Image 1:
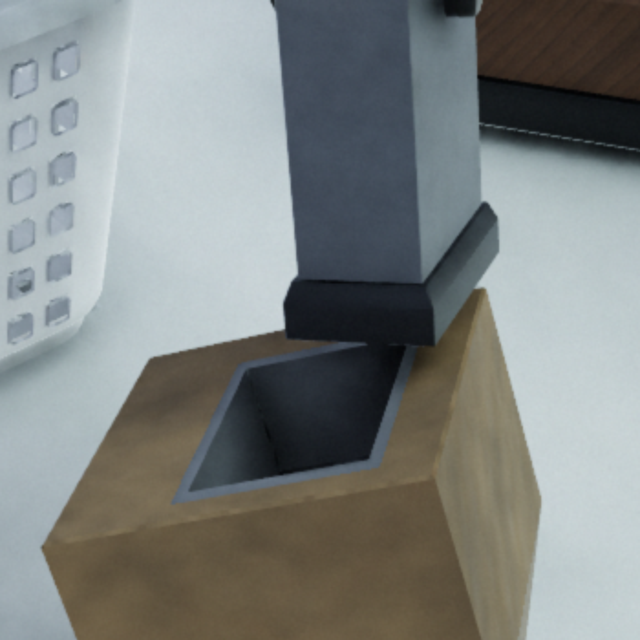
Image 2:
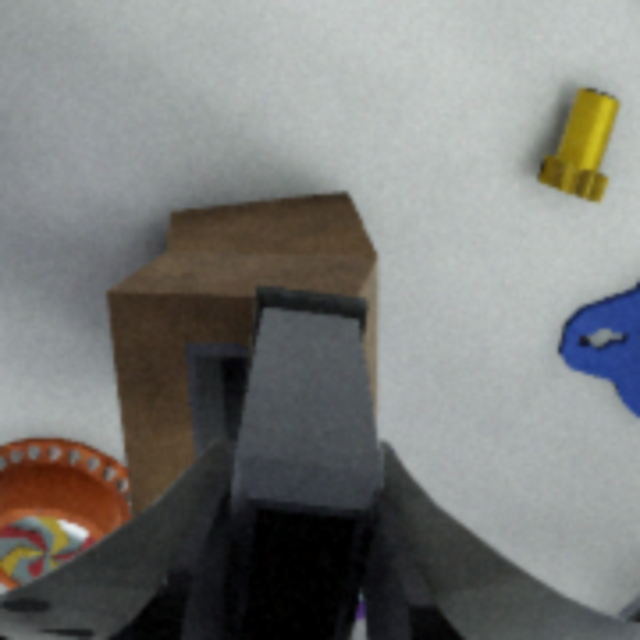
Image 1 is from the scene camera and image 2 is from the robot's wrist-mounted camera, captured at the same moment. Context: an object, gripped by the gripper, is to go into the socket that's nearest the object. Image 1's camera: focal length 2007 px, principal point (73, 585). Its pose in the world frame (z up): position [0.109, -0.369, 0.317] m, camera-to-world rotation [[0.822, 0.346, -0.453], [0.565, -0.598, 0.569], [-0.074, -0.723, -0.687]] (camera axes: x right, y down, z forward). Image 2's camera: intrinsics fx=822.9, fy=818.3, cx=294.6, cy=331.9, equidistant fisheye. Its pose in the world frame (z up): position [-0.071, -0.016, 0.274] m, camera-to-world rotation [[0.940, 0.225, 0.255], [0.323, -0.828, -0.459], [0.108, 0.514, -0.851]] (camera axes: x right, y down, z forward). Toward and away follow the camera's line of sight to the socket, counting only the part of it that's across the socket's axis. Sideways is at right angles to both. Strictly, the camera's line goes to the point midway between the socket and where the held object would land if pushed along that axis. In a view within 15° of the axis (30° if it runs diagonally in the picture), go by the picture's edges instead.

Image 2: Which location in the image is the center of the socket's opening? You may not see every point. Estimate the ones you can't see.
(254, 439)
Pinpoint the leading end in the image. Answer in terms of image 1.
(395, 295)
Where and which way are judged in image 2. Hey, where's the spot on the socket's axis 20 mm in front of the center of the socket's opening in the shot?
(232, 476)
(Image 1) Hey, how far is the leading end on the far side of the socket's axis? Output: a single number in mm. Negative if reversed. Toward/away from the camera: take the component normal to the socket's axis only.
18
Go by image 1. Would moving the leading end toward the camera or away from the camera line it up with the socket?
toward
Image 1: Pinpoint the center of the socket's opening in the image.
(303, 410)
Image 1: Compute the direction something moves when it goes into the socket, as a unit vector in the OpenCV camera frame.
[0.33, 0.84, 0.43]
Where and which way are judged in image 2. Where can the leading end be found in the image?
(301, 373)
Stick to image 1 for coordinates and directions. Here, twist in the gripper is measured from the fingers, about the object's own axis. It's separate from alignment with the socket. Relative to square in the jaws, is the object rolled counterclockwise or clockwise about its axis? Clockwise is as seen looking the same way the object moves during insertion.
clockwise
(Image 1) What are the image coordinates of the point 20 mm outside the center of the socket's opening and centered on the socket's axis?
(268, 302)
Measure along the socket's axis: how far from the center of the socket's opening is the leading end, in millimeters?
8 mm
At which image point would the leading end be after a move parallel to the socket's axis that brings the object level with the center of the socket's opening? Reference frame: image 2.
(307, 362)
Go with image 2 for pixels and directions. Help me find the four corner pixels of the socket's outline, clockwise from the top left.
(194, 354), (309, 361), (312, 519), (206, 508)
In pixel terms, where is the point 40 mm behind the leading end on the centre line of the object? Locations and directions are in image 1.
(382, 63)
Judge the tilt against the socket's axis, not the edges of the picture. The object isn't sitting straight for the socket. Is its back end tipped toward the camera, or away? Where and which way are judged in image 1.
Toward
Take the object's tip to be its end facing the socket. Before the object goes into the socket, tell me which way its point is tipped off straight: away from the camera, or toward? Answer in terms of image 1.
Away
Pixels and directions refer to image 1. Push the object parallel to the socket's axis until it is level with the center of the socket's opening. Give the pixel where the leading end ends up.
(407, 336)
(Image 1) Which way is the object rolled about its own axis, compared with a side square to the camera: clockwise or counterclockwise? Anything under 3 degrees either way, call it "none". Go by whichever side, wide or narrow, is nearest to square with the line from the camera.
clockwise
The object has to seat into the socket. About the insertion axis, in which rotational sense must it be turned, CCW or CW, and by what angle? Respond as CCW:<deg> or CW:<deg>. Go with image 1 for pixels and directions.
CCW:8
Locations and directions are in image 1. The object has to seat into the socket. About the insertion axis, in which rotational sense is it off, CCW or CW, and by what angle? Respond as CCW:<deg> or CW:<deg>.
CW:8
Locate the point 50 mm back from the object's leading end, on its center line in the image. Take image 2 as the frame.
(297, 473)
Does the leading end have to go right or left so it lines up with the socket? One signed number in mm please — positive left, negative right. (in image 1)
20
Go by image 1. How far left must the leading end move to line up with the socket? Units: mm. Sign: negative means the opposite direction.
20
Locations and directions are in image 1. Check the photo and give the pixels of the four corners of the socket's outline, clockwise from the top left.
(246, 369), (409, 335), (369, 459), (187, 492)
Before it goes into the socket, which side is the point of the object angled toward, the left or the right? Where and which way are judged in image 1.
It's angled toward the left.
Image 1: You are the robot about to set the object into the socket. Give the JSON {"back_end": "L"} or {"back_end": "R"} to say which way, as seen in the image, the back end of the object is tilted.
{"back_end": "R"}
